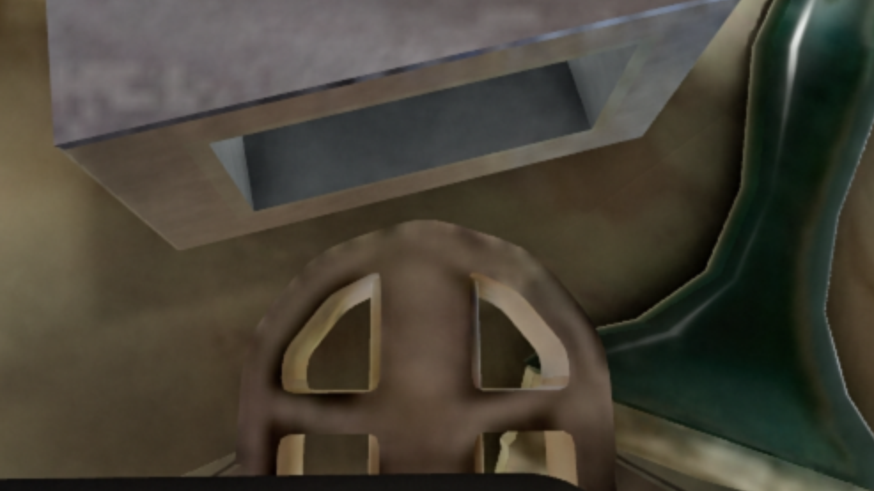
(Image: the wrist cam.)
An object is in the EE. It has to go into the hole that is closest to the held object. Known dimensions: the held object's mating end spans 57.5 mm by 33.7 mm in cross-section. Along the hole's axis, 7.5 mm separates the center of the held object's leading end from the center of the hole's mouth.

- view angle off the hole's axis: 72.3 degrees
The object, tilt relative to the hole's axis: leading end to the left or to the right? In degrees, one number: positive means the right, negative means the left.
13.8
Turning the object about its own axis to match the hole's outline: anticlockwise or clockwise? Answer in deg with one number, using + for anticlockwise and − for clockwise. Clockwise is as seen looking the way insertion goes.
-0.6
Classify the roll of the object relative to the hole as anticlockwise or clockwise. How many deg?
anticlockwise, 0.6 degrees
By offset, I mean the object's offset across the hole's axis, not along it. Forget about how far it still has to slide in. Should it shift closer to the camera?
Yes
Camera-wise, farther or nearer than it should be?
Farther
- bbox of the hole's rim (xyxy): [208, 44, 638, 211]
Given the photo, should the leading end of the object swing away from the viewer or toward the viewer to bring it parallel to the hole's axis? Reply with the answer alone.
away
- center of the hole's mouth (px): [428, 135]
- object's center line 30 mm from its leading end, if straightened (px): [466, 407]
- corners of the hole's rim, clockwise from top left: [208, 143], [638, 44], [591, 129], [254, 211]
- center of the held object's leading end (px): [423, 235]
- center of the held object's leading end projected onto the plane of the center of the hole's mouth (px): [414, 196]
